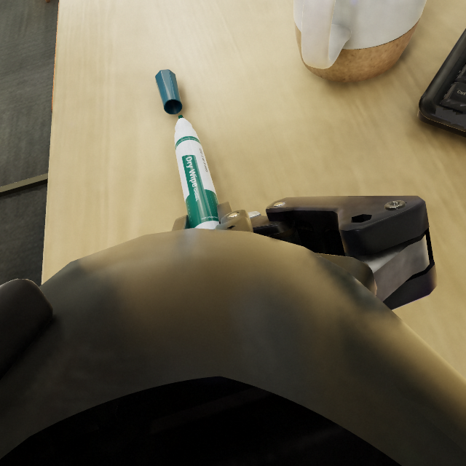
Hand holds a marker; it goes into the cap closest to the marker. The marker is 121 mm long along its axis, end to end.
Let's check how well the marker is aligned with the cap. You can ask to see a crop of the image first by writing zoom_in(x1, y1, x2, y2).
zoom_in(130, 60, 230, 160)
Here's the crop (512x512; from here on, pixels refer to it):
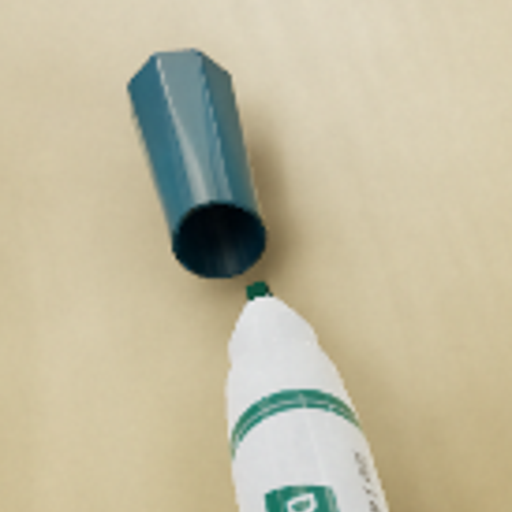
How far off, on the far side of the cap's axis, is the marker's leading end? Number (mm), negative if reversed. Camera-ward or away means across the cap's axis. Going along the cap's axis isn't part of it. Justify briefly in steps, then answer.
Leading end at (260, 292), cap at (219, 240)
Gap along the axis ≈ 17.4 mm
Pushed straight in, it lands at (238, 212)
Its miss has a component of 23.1 px toward the camera
Scale that way ≈ 5.6 px/mm
Offset = 23.1 / 5.6 = 4.1 mm
=> -4.1
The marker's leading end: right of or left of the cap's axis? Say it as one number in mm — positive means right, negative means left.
+3.8
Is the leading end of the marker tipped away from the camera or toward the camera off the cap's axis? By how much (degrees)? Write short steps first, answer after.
Leading end at (260, 292)
30 mm back along its center line: (290, 416)
If it were straight, that would be at (302, 443)
The difference has a component of 26.3 px toward the camera
At about 5.39 px/mm, that's 26.3 / 5.39 = 4.9 mm
Its back end leans asin(4.9 / 30) = 9° that way, so its leading end points away from the camera
=> Away, 9°
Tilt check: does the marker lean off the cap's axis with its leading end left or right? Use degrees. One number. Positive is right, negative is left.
+1
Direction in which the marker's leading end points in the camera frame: [-0.23, -0.77, 0.60]
